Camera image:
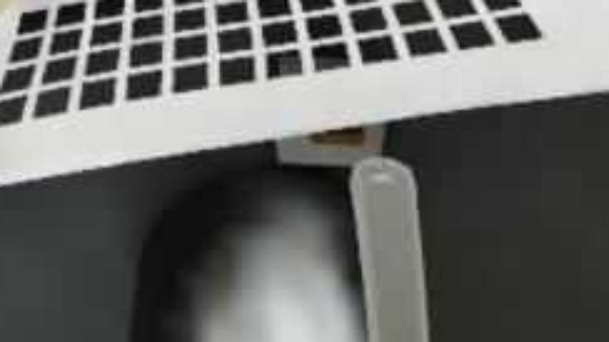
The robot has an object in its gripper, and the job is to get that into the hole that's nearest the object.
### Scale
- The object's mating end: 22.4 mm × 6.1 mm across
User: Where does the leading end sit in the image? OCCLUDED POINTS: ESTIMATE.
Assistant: (379, 162)

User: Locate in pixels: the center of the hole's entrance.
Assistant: (337, 136)

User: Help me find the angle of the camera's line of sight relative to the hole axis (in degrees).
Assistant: 26°

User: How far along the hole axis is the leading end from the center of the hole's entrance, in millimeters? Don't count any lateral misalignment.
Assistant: 21.9 mm

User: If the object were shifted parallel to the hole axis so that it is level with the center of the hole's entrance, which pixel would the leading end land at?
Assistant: (371, 136)

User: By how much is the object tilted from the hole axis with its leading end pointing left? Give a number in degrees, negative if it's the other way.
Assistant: -4

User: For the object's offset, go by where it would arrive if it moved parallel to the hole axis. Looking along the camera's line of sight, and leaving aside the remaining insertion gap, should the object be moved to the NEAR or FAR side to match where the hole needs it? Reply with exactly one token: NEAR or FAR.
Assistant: NEAR

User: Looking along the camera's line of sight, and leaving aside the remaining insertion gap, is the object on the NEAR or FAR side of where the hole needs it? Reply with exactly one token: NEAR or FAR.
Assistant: FAR

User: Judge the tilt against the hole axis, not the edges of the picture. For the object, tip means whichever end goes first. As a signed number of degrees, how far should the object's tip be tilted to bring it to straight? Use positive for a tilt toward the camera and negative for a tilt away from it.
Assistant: +3°

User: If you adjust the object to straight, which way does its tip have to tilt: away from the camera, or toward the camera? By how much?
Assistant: Toward the camera, 3 degrees
